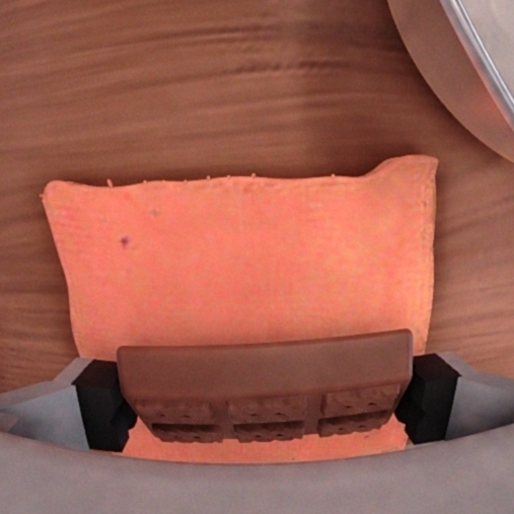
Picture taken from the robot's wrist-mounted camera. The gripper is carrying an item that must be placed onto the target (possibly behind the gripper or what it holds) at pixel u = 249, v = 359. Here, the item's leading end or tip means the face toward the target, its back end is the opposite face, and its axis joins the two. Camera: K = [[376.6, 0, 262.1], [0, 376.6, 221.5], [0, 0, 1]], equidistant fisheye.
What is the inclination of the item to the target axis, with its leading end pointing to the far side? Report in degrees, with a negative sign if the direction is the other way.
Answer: -23
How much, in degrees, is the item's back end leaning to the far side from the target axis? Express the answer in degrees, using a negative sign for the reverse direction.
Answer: 23
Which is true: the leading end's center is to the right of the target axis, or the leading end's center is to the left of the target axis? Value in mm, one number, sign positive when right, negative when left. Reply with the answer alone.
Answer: 5
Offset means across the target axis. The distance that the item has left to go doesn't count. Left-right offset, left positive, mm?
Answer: -5 mm
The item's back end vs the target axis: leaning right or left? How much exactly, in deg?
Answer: right, 1°
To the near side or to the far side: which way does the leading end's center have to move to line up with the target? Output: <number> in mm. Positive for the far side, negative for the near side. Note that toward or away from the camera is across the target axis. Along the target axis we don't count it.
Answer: 1
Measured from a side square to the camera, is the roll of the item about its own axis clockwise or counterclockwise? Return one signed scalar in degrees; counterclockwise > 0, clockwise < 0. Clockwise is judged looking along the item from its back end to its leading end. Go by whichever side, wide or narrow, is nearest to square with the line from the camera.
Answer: 1
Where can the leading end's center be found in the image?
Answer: [266, 380]
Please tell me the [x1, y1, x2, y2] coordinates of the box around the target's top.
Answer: [37, 155, 441, 472]
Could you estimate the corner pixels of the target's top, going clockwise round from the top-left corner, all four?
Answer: [37, 184], [441, 155], [404, 458], [121, 472]
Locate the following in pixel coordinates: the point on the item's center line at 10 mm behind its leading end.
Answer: [268, 415]
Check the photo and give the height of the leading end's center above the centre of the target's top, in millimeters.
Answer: 10 mm
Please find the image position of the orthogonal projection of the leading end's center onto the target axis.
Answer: [248, 382]
